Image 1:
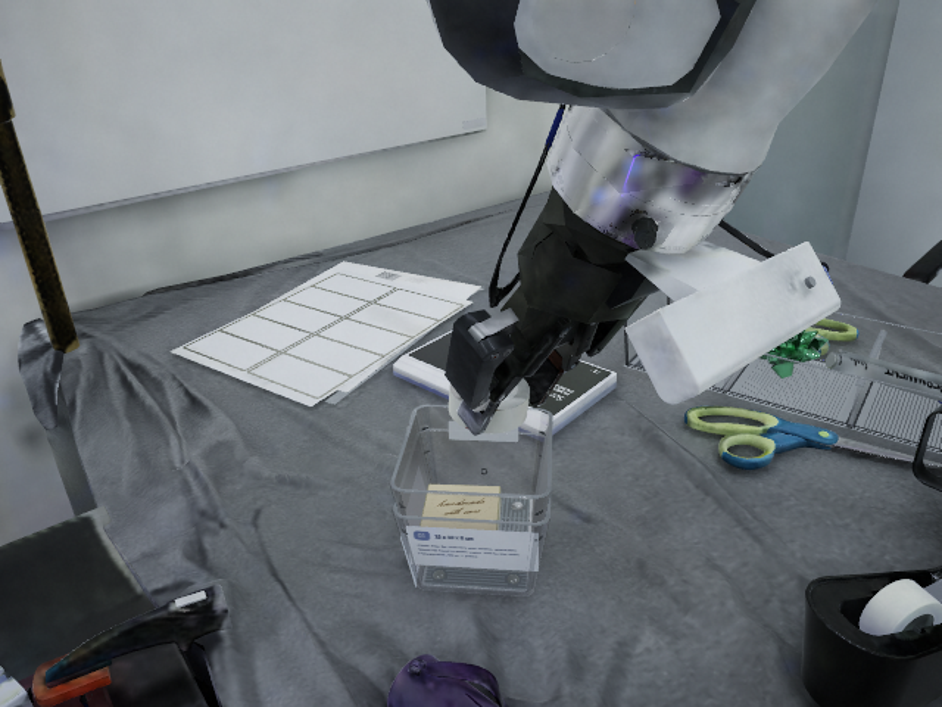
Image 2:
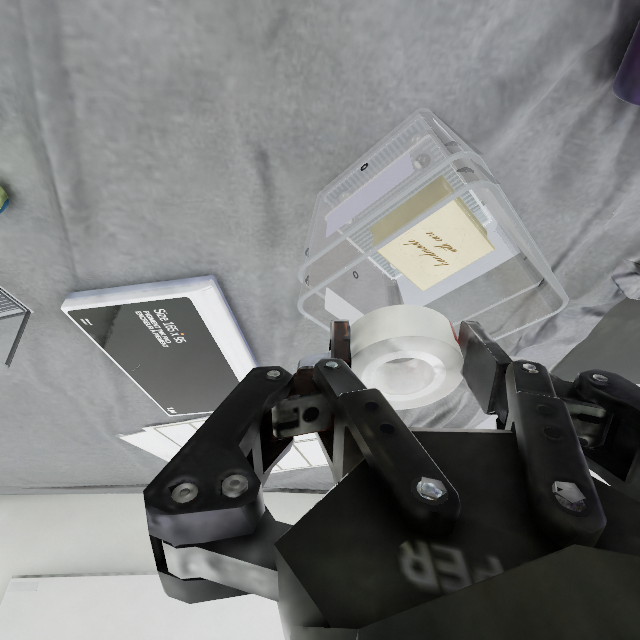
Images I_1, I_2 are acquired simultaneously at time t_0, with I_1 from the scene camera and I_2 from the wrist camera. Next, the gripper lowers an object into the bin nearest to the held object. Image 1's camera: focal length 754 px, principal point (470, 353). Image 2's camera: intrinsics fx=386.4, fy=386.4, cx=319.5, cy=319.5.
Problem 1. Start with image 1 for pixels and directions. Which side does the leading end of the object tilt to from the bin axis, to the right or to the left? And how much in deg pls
5° left
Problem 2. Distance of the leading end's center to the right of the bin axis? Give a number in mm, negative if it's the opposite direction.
8.2
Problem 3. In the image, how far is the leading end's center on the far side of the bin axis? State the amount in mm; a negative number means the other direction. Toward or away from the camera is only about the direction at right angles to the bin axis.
19.2
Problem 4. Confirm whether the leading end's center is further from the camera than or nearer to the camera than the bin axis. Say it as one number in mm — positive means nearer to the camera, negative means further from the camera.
-19.2
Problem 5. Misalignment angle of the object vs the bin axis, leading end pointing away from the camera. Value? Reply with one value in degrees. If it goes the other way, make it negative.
3
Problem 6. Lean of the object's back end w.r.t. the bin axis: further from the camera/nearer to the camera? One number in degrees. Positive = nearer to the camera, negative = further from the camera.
3
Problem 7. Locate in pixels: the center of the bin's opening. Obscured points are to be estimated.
(476, 446)
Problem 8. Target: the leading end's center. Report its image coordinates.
(487, 410)
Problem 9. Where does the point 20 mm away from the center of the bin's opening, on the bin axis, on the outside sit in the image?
(475, 421)
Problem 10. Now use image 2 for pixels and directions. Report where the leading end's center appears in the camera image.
(397, 344)
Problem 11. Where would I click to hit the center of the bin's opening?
(433, 306)
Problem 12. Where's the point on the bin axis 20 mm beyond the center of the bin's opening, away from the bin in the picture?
(443, 339)
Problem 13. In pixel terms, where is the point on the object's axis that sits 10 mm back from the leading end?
(400, 361)
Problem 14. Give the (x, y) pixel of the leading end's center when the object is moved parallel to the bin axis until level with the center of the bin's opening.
(392, 318)
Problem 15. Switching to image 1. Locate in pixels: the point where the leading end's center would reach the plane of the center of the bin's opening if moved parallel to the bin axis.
(488, 430)
